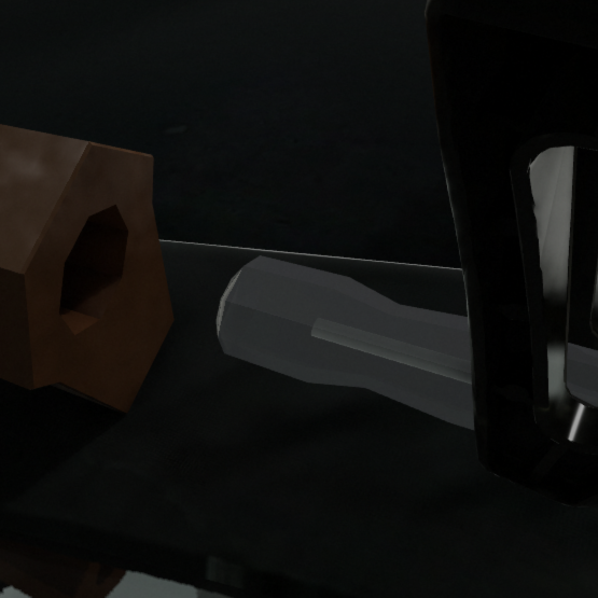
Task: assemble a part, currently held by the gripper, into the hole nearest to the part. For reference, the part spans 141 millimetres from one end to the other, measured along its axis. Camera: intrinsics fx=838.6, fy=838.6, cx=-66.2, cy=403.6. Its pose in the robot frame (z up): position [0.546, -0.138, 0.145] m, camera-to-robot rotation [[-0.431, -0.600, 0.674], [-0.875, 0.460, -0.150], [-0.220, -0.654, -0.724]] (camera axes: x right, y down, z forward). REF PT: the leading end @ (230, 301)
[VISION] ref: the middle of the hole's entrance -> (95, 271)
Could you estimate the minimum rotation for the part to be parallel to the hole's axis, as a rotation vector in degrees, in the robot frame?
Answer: [0, 0, 1]
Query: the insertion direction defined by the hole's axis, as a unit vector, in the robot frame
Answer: [0.90, 0.44, 0.00]
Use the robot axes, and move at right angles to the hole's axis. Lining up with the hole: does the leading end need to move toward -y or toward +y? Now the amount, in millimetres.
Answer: 4.3 mm +y
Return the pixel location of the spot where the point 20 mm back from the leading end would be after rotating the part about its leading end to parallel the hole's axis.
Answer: (355, 337)
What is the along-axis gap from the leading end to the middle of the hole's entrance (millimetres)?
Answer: 22.7
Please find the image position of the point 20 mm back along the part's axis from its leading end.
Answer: (354, 338)
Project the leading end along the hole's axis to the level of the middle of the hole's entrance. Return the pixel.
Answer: (110, 267)
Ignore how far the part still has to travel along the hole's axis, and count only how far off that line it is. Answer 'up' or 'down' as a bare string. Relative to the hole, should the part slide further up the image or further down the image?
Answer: down
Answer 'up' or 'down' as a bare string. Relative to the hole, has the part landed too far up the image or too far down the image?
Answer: up
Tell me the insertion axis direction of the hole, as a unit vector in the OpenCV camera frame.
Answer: [-0.77, -0.34, 0.54]
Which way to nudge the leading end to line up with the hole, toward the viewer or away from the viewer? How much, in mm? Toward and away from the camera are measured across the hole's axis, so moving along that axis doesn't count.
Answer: 5.5 mm toward
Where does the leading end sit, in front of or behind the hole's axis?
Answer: behind
